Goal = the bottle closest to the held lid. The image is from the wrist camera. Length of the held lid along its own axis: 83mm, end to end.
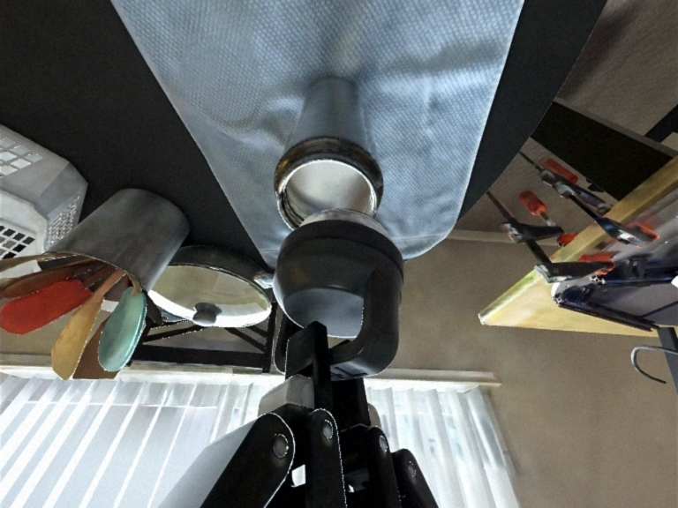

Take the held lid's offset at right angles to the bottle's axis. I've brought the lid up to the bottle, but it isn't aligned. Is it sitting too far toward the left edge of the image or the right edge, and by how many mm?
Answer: The right edge, 12 mm

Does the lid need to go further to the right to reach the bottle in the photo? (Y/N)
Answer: N

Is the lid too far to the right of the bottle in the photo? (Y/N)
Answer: Y

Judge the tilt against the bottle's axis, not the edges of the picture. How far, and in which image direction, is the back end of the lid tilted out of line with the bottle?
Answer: 6° to the left

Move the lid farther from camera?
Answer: No
